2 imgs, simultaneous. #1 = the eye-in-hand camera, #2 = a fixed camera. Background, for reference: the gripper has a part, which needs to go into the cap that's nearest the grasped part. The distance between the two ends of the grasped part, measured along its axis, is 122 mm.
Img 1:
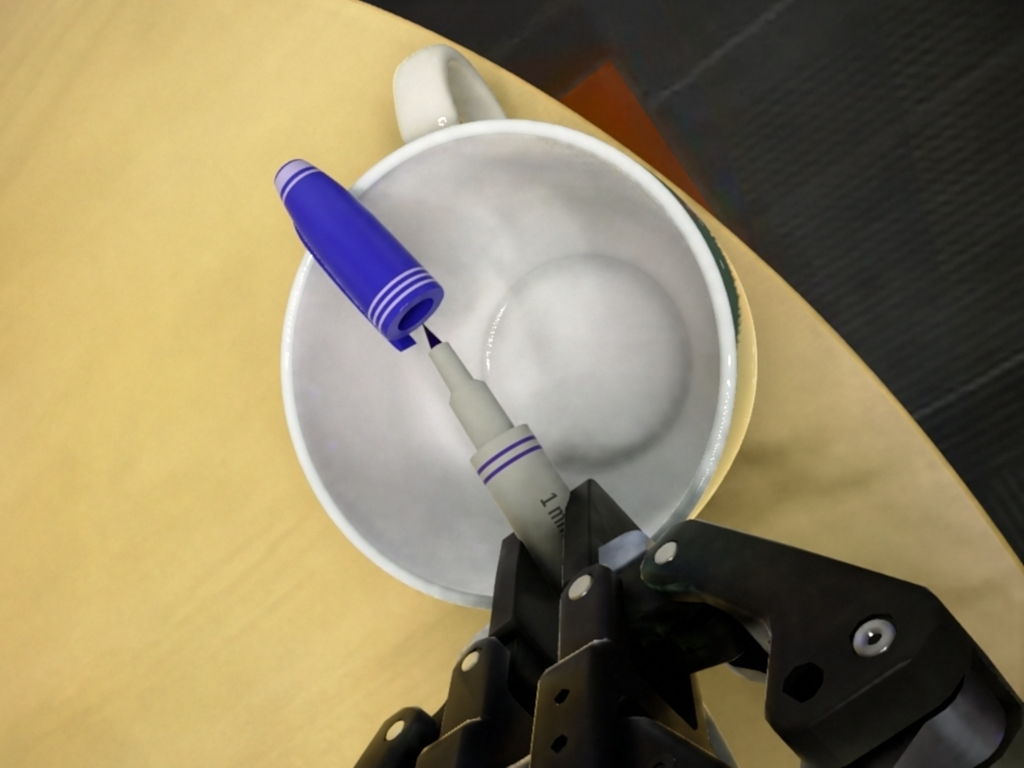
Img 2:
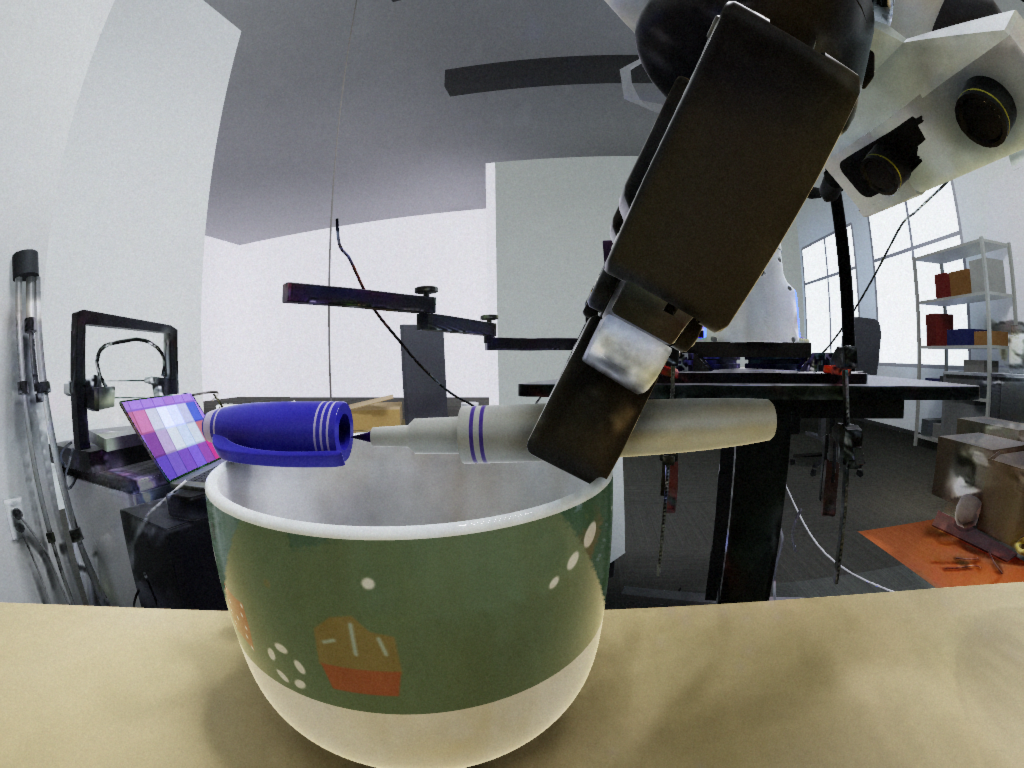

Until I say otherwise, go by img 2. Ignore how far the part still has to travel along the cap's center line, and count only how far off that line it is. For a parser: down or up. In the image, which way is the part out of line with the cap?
down

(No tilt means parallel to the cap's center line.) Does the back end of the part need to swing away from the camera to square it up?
Yes

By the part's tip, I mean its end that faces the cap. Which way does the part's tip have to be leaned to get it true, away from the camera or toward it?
Toward

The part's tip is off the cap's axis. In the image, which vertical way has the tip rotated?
Down

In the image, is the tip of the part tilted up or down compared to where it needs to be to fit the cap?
down
